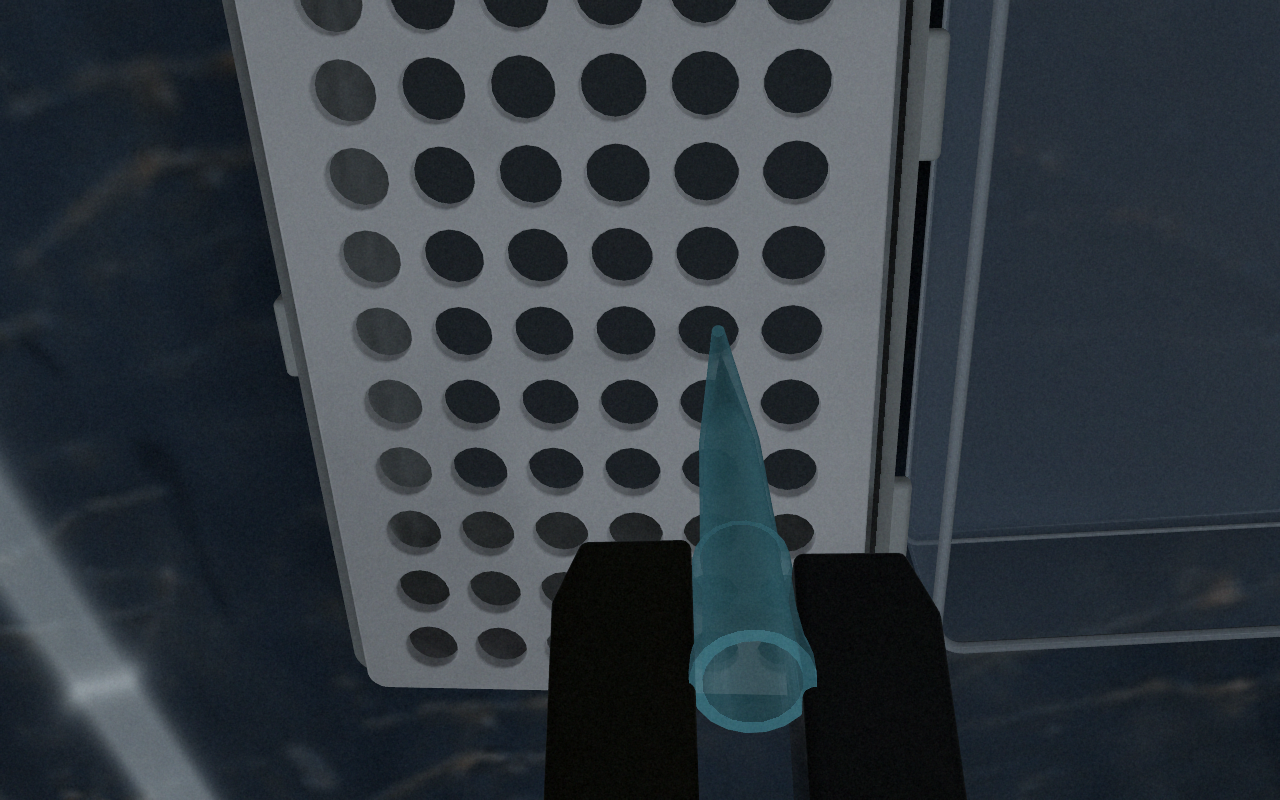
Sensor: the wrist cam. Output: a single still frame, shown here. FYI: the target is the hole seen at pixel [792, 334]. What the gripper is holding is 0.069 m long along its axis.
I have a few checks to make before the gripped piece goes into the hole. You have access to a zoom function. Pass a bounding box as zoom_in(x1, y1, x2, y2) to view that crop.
zoom_in(470, 100, 850, 480)
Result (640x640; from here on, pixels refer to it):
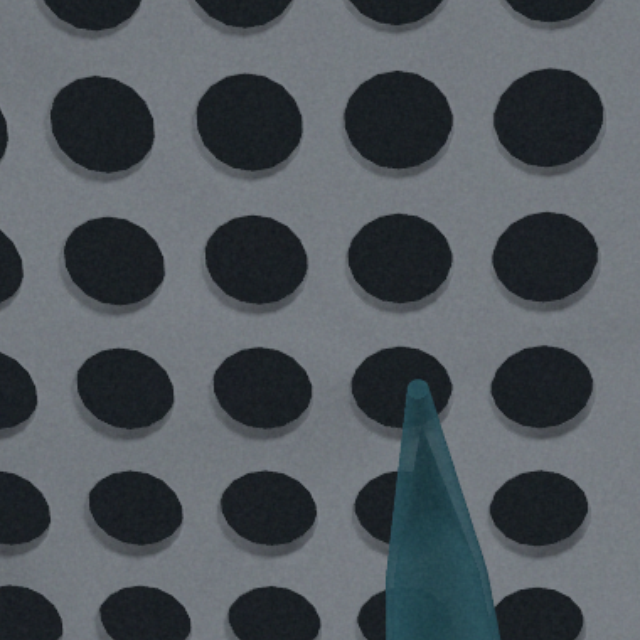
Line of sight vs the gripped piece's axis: 21.6°
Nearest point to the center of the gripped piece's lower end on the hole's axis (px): [543, 403]
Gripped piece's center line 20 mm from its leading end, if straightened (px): [413, 523]
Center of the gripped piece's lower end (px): [418, 389]
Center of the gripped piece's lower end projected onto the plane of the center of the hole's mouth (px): [418, 379]
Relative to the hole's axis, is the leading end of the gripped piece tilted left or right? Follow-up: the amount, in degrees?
3.1° left
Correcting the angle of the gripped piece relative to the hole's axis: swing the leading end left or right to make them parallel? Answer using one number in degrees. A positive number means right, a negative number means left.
3.1
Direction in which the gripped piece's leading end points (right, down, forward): [0.02, -0.42, 0.91]
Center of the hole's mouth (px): [542, 394]
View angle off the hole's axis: 26.4°
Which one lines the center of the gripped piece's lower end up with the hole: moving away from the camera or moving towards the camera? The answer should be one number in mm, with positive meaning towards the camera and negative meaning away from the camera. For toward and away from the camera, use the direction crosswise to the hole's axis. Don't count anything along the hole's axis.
-1.5
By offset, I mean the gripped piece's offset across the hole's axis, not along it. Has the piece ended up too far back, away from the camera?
No
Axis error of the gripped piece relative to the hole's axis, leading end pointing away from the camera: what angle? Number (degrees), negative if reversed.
4.5
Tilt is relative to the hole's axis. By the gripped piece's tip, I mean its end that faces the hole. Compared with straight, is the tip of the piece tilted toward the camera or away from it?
The tip is tilted 4.5° away from the camera.
